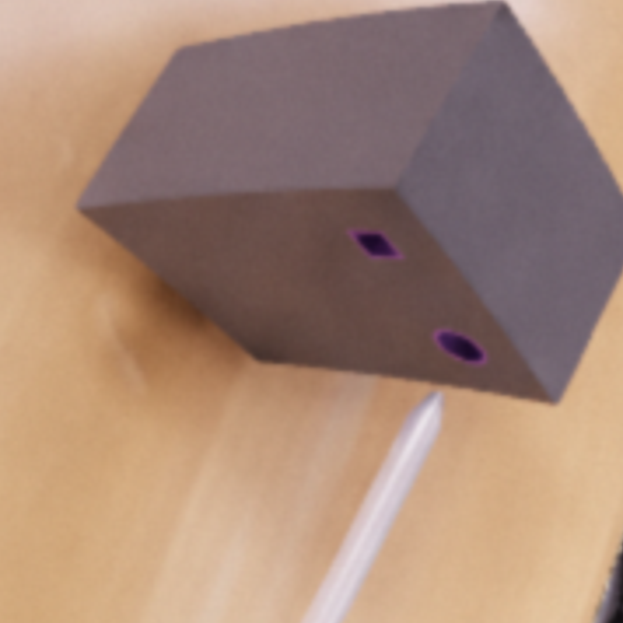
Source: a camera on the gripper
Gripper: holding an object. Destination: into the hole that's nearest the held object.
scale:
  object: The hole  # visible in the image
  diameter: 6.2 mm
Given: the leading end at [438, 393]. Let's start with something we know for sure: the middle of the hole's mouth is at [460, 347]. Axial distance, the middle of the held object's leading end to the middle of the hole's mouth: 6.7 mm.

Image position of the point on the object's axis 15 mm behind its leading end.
[389, 490]
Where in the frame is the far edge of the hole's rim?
[455, 356]
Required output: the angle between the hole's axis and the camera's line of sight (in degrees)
64
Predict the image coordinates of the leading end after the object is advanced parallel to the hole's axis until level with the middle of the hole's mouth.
[459, 353]
